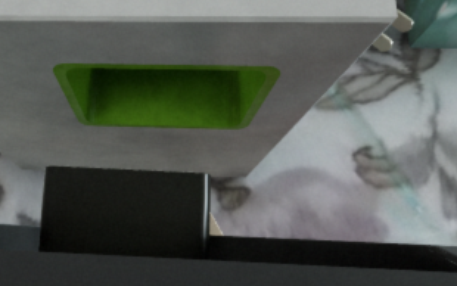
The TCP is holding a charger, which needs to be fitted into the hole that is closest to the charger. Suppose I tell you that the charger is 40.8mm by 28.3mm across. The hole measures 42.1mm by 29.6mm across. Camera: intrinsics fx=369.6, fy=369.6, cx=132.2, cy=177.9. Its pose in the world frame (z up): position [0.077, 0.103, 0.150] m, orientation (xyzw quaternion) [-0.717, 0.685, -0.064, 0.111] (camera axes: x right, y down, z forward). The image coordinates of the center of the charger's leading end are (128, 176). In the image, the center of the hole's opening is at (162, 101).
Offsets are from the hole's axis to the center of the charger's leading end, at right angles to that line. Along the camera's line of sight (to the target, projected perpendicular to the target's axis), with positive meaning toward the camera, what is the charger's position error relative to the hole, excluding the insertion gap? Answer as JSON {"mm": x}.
{"mm": -16}
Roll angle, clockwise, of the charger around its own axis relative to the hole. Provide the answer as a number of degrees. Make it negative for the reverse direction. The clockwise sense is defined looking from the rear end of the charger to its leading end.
3
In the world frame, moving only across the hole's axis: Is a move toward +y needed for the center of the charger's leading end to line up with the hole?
no
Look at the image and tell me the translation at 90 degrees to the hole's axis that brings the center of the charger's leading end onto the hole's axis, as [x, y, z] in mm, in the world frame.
[0.0, -8.6, 16.1]
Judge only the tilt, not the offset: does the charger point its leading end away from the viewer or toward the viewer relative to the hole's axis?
toward
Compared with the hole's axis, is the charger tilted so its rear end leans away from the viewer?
yes
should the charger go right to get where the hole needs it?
yes
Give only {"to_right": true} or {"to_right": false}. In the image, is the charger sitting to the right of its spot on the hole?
{"to_right": false}
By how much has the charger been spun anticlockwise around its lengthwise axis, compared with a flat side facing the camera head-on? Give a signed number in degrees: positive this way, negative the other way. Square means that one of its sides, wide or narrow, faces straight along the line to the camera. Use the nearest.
1
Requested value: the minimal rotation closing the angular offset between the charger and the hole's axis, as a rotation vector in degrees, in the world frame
[0, 6, 0]
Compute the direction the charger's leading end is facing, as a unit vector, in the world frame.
[0.99, 0.00, 0.10]
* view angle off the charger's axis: 82°
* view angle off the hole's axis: 64°
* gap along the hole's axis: 15 mm
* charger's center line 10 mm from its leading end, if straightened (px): (126, 212)
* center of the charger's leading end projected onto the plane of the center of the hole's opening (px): (131, 126)
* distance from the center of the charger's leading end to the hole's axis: 18 mm
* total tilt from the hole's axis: 6°
